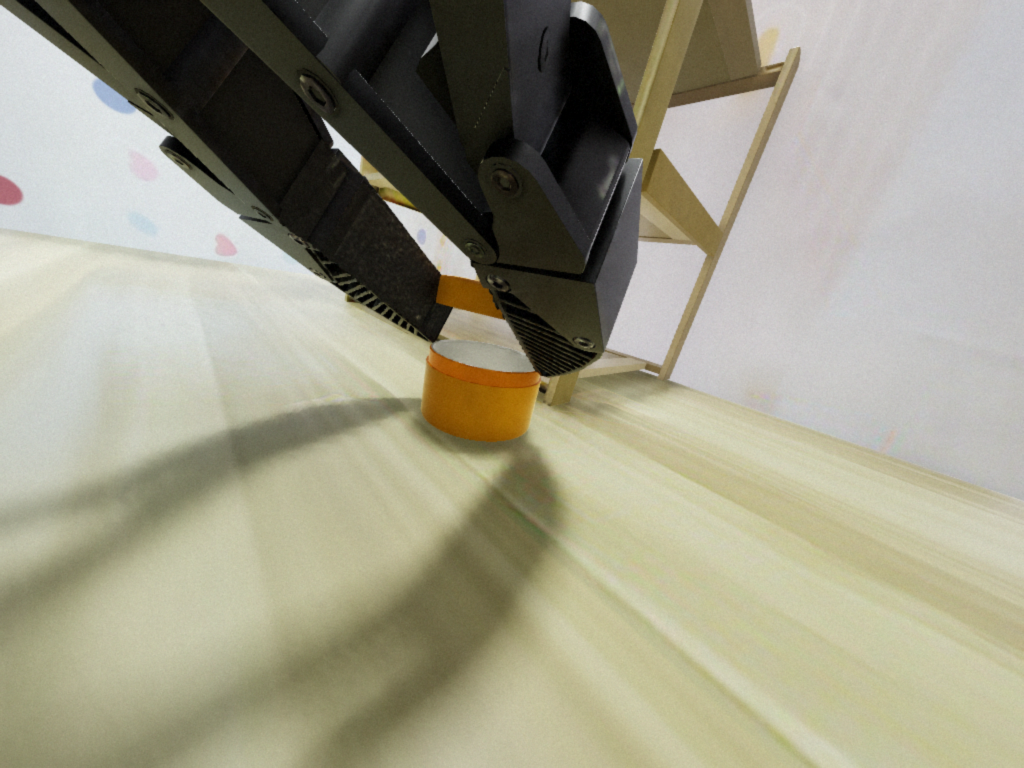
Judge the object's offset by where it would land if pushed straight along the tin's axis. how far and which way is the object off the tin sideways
0.8 mm right

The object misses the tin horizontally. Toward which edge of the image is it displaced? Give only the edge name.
right

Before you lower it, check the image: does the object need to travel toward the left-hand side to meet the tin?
Yes

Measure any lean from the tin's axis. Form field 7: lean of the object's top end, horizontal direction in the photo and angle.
Right, 2°

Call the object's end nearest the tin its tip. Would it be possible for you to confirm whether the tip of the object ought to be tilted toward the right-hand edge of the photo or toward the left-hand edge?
It ought to be tilted toward the right-hand edge.

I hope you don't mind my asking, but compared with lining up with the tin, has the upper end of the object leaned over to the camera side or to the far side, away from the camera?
Far side

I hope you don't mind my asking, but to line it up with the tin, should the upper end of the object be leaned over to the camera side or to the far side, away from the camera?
Camera side
